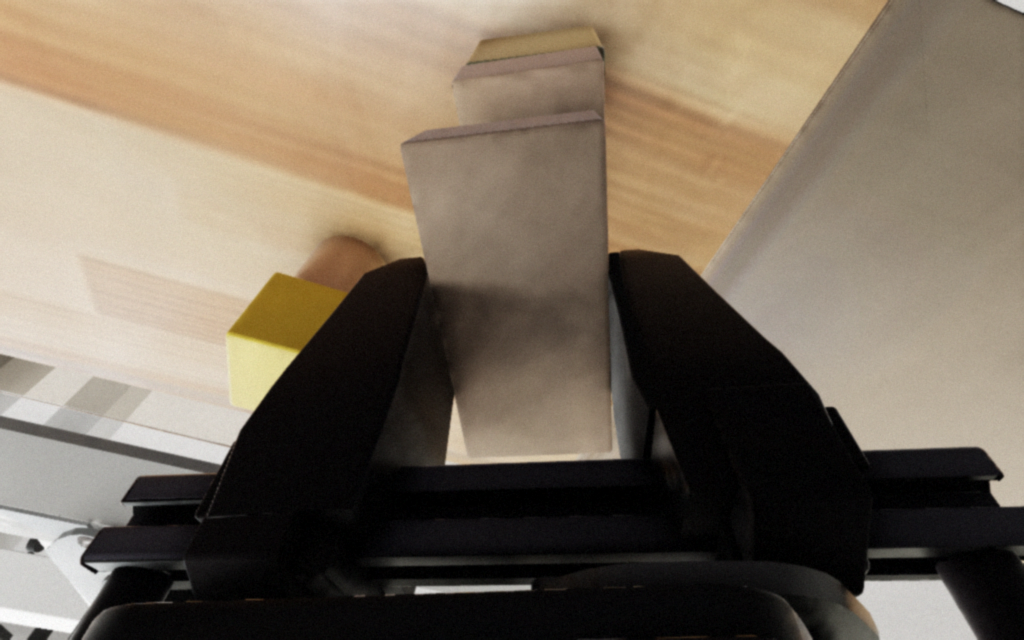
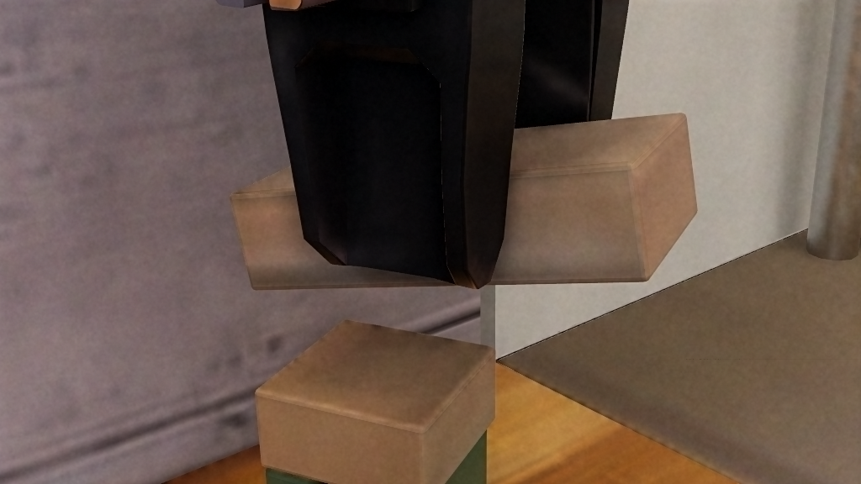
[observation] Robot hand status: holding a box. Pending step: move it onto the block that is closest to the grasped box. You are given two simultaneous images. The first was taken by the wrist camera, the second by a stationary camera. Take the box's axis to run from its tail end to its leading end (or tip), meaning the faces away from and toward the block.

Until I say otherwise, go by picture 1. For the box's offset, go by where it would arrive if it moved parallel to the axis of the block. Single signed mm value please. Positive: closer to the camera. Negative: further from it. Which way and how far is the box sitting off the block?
-18

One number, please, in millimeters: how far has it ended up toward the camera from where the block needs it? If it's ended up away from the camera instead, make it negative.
-18 mm

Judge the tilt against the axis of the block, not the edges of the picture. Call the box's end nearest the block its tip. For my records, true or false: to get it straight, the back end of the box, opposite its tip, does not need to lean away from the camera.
False
